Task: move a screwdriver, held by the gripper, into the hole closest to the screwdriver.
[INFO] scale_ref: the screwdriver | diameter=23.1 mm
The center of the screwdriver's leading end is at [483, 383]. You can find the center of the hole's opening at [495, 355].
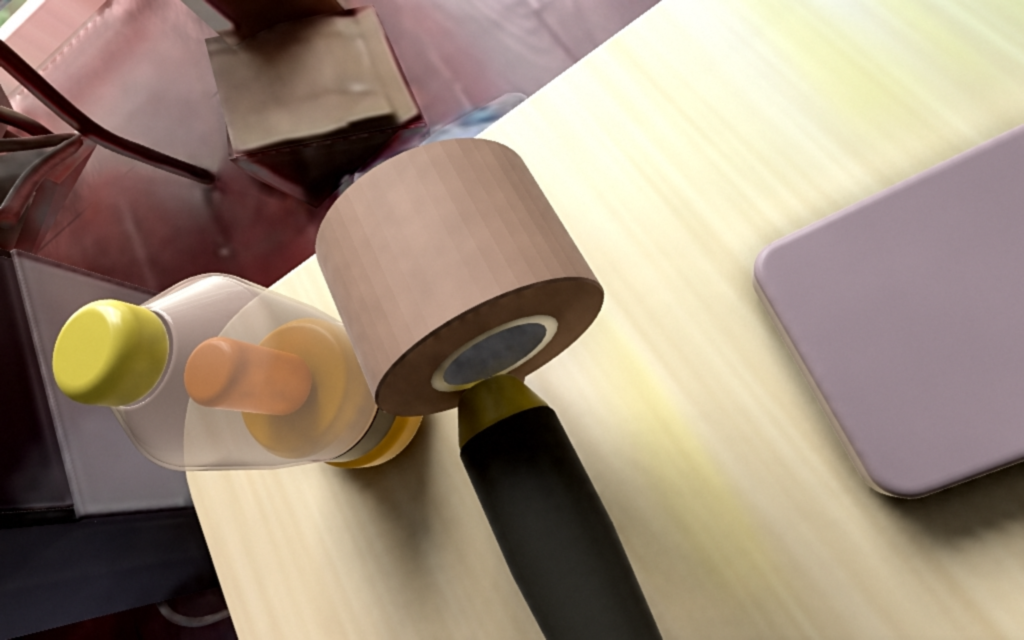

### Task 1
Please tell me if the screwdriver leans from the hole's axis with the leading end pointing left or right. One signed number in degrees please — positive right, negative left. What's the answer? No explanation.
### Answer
1

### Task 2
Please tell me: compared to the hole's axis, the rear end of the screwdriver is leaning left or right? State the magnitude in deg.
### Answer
Left, 1°

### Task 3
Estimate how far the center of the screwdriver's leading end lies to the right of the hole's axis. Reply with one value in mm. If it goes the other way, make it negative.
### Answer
-5.2

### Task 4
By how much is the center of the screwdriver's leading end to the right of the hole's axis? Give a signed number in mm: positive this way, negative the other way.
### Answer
-5.2

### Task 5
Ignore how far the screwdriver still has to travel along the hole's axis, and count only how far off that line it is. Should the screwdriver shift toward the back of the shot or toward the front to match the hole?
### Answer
Toward the front

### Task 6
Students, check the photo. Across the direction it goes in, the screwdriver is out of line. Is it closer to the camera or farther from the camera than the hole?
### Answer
Farther

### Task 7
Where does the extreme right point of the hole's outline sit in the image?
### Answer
[546, 329]

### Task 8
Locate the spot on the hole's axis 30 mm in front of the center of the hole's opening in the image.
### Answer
[563, 487]

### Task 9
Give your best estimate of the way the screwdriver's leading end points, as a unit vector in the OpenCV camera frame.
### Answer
[-0.43, -0.82, 0.36]

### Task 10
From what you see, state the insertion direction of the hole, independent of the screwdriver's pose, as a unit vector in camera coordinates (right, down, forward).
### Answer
[-0.44, -0.82, 0.36]

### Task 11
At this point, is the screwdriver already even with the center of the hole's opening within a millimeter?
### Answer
Yes

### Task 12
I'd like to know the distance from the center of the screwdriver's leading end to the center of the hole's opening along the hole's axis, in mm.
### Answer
0.6 mm

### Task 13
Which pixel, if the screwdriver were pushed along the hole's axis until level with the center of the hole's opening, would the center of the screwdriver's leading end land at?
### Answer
[482, 381]
